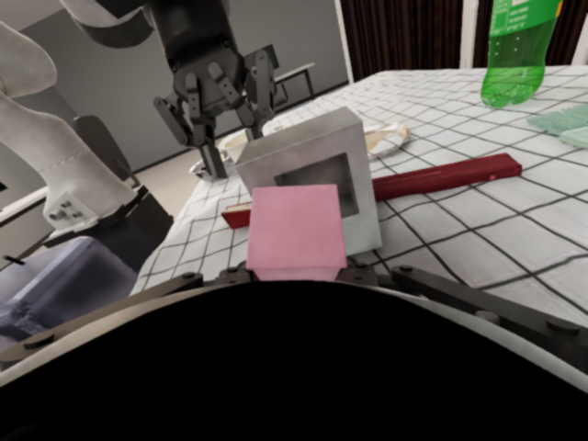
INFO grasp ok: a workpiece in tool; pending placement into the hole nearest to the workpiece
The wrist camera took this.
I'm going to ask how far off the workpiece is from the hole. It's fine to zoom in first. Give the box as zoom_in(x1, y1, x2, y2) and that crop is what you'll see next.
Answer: zoom_in(160, 100, 410, 350)
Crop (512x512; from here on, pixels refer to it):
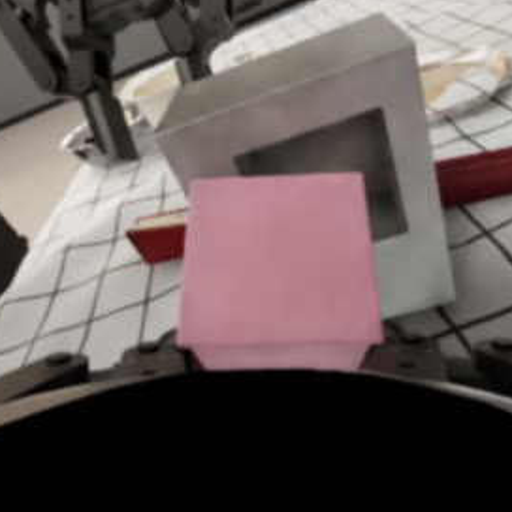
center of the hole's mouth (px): (325, 196)
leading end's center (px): (278, 218)
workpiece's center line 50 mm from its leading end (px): (282, 366)
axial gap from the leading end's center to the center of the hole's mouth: 15 mm
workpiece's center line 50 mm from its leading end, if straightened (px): (281, 325)
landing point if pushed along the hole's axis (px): (277, 196)

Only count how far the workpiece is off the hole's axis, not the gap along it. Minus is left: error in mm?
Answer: -17 mm

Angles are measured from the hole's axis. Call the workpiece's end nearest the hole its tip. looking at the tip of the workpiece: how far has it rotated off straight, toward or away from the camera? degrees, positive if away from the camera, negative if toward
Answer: -26.0°

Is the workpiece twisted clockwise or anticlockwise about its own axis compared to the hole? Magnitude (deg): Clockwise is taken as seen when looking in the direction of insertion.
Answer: clockwise, 17.0°

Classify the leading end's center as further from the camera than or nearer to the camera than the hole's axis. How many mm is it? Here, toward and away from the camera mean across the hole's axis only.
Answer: nearer, 3 mm

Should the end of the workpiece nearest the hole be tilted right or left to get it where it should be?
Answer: left

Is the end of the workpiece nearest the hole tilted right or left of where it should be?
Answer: right
